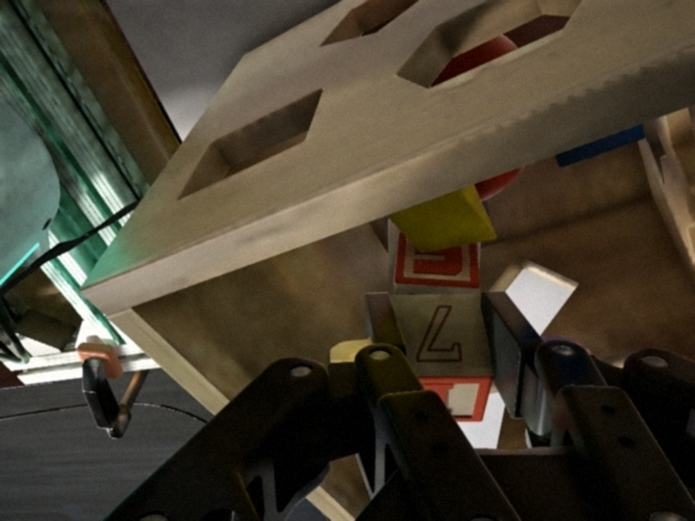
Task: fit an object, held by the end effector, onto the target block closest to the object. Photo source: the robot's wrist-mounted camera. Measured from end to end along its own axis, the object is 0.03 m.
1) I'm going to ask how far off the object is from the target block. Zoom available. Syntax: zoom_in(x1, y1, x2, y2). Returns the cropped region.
zoom_in(270, 120, 550, 400)
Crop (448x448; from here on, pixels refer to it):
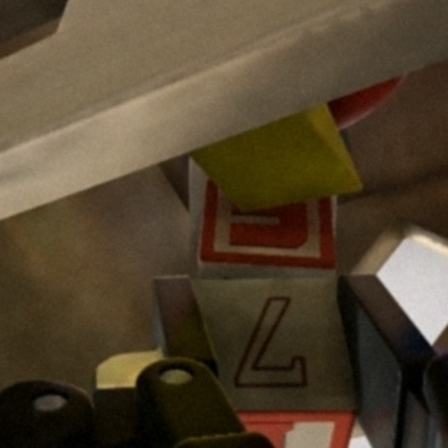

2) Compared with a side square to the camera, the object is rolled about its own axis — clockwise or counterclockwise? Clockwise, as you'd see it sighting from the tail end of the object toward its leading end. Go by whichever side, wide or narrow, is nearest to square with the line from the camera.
Clockwise

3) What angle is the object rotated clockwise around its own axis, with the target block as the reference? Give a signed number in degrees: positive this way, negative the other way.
-1

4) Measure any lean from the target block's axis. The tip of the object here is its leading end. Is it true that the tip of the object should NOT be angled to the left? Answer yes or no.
yes

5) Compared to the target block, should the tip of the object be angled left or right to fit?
Right.

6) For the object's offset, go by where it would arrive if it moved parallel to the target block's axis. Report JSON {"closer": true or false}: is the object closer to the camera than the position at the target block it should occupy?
{"closer": true}

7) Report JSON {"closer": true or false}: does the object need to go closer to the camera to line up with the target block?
{"closer": false}

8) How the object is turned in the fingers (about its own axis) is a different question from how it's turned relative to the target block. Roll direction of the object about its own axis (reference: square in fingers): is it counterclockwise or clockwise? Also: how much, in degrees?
Counterclockwise, 5°

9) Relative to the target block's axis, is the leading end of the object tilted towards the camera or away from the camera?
Towards

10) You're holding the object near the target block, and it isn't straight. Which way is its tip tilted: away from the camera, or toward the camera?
toward
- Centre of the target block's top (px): (262, 312)
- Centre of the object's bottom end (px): (259, 319)
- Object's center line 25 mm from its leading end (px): (267, 426)
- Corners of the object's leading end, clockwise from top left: (187, 277), (339, 275), (324, 356), (189, 357)
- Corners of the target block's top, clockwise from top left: (197, 259), (337, 268), (323, 361), (196, 351)
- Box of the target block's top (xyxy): [196, 259, 337, 361]
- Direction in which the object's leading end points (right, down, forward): [0.04, -0.76, 0.65]
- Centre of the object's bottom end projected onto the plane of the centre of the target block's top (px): (260, 281)
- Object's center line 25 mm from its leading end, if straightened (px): (256, 415)
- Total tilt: 10°
